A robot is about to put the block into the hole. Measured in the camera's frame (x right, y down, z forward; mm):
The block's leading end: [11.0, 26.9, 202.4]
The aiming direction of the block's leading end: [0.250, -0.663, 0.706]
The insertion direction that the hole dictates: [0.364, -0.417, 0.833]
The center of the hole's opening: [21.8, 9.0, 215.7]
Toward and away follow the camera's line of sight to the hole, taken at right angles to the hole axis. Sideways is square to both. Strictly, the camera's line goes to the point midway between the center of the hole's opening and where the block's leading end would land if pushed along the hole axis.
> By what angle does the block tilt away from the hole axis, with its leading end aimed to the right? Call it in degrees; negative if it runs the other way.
-12
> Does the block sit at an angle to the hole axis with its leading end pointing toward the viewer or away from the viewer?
Toward
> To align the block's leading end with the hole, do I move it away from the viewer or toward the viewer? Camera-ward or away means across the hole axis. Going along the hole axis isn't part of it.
Toward
